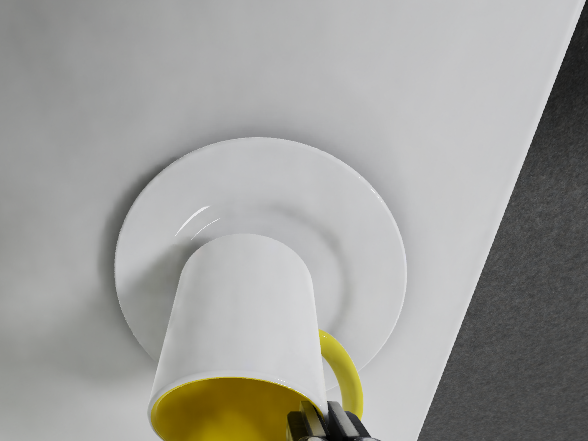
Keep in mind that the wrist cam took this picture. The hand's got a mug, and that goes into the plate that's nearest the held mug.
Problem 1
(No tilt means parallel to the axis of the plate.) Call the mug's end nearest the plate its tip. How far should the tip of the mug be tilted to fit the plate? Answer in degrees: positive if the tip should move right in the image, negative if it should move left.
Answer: +4°
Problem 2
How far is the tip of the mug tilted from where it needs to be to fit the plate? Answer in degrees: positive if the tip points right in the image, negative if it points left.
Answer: -4°
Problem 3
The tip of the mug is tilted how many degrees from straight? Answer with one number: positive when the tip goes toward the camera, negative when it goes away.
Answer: +9°
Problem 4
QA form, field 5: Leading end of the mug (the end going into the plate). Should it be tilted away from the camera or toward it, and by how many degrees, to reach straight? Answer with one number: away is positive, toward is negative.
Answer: 9°
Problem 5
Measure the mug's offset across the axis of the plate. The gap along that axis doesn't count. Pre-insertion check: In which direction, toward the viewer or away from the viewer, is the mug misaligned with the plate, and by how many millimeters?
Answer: Toward the viewer, 14 mm
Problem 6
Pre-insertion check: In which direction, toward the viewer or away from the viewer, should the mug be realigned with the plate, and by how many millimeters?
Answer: Away from the viewer, 14 mm
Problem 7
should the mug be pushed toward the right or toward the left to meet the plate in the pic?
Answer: toward the right
